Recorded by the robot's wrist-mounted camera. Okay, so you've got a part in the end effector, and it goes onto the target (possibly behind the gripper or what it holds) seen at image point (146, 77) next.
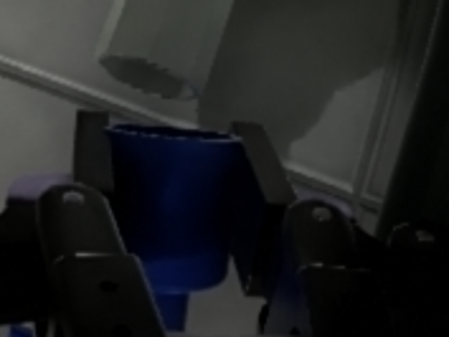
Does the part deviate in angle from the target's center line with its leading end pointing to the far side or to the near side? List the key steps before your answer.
If it were straight, the part would be seen about 76° from end-on
It's seen about 94° from end-on
Its tail end leans 94 - 76 = 18° to the far side, so its leading end points to the near side
=> near side

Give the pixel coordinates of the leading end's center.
(172, 131)

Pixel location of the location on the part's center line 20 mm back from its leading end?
(164, 224)

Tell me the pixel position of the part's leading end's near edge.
(179, 138)

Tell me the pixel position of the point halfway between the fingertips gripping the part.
(163, 157)

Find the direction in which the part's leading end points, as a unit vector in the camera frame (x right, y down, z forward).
[0.07, -0.99, -0.07]

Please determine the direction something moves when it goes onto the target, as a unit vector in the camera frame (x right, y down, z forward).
[0.36, -0.91, 0.20]

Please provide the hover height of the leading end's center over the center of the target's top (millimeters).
9.8

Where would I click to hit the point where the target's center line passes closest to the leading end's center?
(130, 119)

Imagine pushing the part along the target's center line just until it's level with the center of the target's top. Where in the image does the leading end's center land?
(187, 89)
